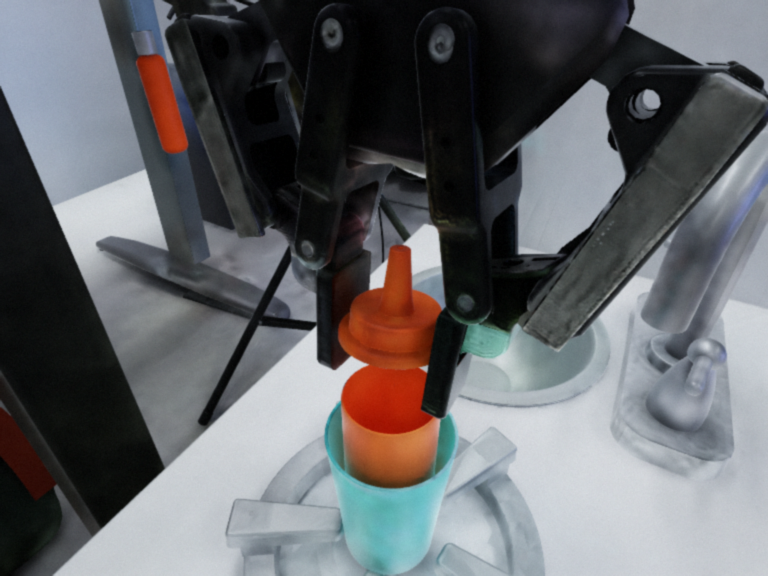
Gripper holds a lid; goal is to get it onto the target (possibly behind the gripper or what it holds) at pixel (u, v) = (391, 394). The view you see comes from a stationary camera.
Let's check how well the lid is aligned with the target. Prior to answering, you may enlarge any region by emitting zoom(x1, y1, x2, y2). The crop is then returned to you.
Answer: zoom(240, 190, 570, 520)
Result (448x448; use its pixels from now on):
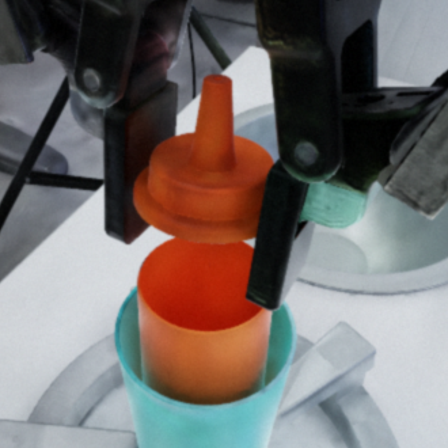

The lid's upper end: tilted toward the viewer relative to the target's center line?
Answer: No

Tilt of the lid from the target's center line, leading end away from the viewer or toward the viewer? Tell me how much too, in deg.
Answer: Toward, 8°

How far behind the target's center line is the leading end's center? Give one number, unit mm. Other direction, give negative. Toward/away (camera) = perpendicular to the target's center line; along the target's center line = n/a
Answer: 0
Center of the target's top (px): (205, 277)
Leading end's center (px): (209, 198)
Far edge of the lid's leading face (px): (210, 162)
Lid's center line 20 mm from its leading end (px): (214, 121)
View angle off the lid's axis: 58°
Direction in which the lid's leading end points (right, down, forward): [-0.05, 0.90, 0.44]
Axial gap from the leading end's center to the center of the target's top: 26 mm
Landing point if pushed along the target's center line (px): (206, 276)
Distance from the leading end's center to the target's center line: 0 mm
